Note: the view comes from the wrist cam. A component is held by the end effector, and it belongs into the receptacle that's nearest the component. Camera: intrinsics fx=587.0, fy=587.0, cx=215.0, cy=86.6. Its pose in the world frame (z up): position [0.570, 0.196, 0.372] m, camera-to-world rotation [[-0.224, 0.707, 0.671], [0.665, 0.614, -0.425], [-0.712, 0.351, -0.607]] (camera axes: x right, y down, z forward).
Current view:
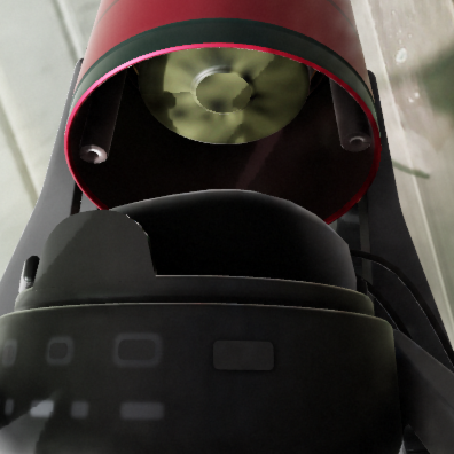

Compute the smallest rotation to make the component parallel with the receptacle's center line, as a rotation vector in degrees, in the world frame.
[5, -13, 14]
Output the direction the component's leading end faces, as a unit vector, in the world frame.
[-0.33, -0.73, -0.60]
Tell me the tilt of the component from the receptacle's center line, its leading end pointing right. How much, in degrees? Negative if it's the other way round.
-1
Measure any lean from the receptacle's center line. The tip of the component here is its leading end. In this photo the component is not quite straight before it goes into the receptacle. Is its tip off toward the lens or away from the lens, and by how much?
Toward the lens, 20°
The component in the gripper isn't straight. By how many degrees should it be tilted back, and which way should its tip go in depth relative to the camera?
20°, tip away from the camera
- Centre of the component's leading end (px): (217, 210)
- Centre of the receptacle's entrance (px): (221, 165)
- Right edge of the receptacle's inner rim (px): (373, 169)
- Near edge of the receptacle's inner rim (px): (225, 47)
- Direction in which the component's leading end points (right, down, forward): [0.01, -0.89, 0.46]
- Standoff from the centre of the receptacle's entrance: 11 mm
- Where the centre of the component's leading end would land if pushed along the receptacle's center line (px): (219, 164)
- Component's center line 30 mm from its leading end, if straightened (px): (212, 370)
